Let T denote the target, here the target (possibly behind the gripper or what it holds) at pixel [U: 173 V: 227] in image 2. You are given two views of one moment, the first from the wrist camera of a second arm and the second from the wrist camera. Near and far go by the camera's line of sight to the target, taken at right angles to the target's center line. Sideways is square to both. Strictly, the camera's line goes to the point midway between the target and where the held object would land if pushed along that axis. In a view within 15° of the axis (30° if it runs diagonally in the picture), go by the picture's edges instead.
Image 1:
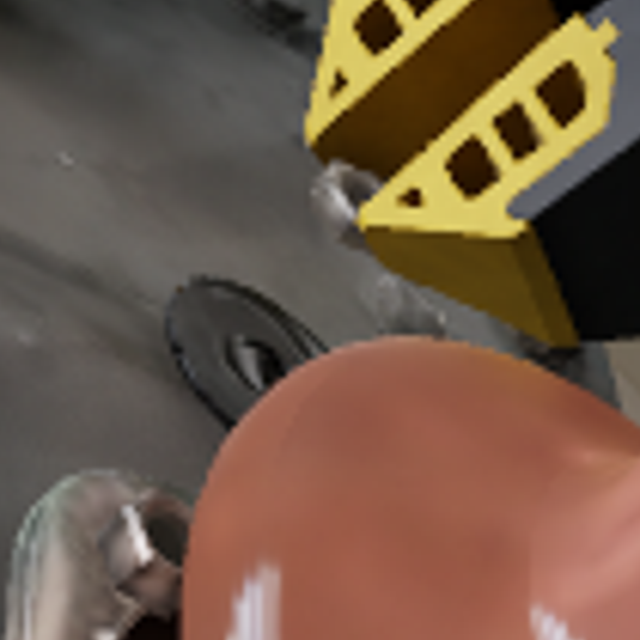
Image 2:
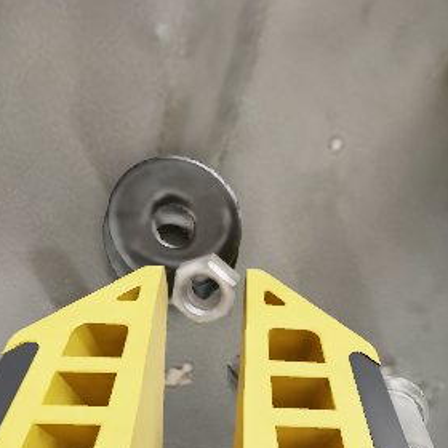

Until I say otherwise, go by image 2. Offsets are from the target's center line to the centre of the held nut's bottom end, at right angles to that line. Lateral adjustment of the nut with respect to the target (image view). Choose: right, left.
Left
